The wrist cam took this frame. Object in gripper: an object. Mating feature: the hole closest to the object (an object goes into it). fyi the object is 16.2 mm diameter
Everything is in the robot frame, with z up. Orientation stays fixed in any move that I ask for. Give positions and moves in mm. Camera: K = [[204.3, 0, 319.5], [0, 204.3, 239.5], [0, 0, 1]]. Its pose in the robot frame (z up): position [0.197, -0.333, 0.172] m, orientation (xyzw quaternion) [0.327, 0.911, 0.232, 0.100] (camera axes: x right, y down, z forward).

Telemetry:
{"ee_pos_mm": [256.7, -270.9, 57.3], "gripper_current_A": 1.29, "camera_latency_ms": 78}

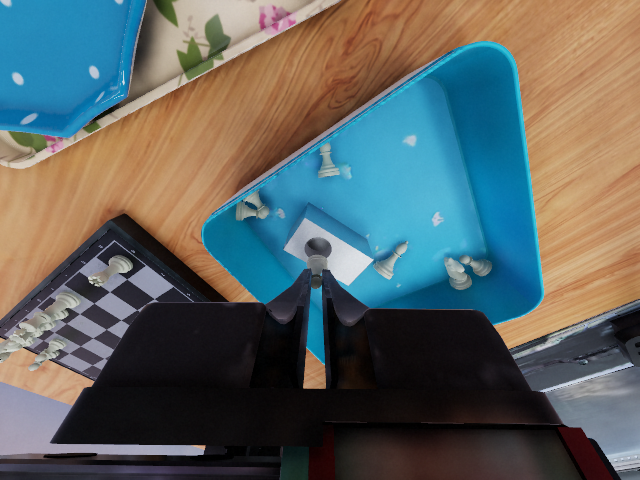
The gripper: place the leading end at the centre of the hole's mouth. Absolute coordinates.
[250.7, -277.6, 53.2]
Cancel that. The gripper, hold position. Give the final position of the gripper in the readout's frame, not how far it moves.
[256.7, -270.9, 57.3]
